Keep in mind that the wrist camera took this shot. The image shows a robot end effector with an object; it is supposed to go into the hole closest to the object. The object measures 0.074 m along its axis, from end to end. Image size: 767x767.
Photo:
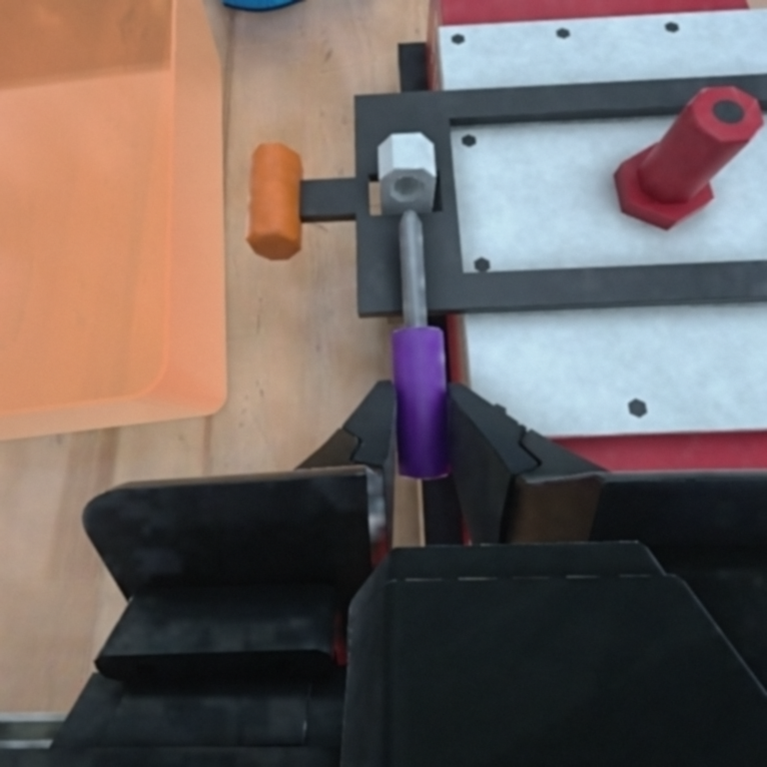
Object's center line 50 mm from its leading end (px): (418, 387)
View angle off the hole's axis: 49.6°
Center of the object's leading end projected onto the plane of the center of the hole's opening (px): (408, 185)
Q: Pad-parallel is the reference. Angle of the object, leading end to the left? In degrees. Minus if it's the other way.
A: 1.2
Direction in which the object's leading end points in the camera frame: [-0.05, -1.00, 0.05]
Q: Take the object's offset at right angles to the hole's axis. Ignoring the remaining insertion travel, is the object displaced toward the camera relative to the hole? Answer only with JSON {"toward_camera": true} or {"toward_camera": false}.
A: {"toward_camera": true}
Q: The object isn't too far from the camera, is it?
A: No, it isn't.
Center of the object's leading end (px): (409, 211)
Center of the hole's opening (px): (407, 189)
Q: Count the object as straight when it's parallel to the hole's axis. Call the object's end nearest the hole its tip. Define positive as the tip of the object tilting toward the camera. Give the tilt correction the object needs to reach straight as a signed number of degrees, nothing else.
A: -11.4
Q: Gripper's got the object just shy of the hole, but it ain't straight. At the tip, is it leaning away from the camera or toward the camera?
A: Toward
